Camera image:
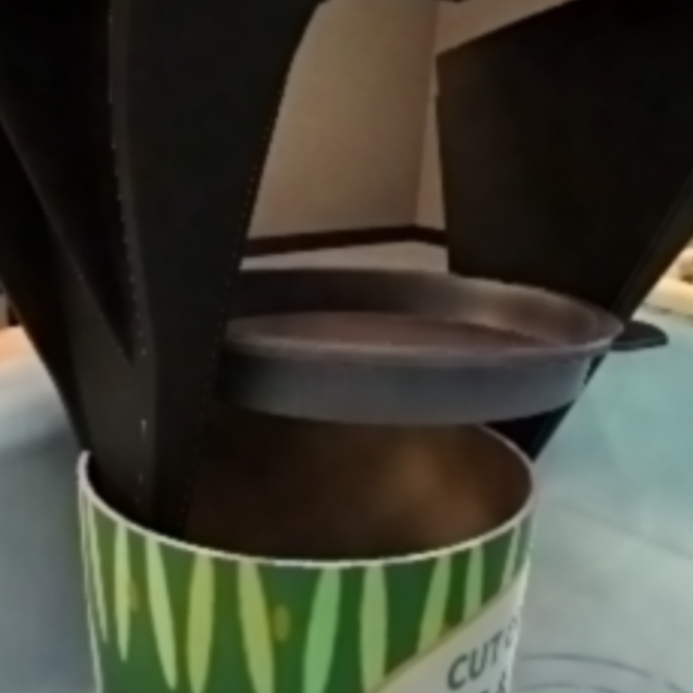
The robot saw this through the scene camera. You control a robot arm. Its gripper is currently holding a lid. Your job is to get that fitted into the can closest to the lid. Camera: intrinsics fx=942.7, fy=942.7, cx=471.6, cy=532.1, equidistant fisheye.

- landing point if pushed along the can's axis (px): [371, 436]

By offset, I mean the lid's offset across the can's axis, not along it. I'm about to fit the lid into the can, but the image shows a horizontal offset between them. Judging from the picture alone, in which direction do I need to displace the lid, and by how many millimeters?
Left, 8.3 mm.

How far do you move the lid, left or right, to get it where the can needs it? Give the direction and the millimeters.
8.3 mm left

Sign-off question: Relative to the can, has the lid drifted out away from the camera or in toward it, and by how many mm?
Out away from the camera, 9.3 mm

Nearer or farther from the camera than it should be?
farther
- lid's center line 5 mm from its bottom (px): [378, 329]
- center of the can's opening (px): [309, 457]
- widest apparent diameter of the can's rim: 446 px
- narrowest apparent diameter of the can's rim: 172 px
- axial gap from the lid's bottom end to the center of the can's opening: 10.7 mm

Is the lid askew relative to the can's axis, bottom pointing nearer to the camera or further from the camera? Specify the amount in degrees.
nearer, 2.6°
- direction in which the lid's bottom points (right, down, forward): [-0.08, 0.92, 0.39]

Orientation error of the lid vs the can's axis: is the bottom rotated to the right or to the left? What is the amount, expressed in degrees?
right, 1.4°
